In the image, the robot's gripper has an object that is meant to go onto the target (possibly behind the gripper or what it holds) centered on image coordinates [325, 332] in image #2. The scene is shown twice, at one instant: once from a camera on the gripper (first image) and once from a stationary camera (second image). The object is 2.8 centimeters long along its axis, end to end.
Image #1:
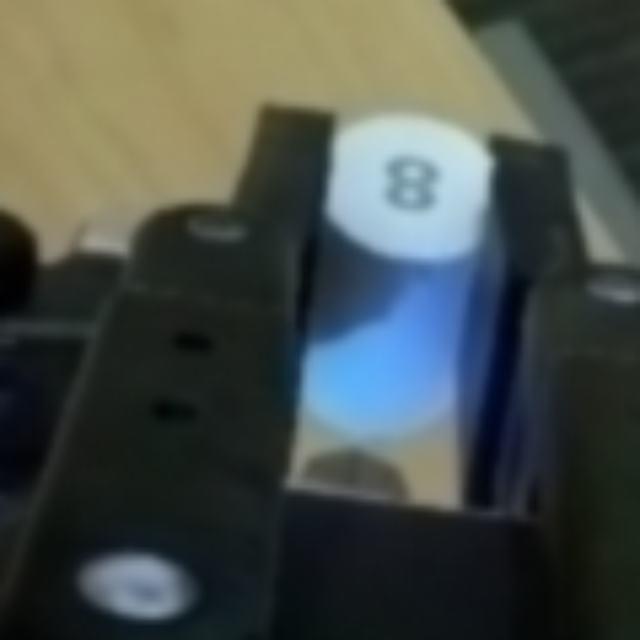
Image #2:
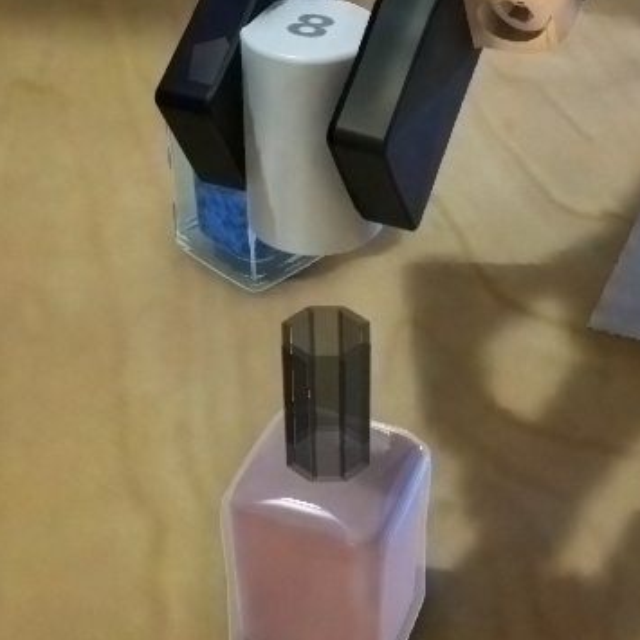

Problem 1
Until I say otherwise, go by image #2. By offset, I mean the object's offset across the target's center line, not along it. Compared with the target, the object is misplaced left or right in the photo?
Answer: Left
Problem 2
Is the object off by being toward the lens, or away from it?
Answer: Toward the lens, 3 mm.
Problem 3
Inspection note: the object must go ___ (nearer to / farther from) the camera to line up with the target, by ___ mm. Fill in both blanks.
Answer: Farther from, 3 mm
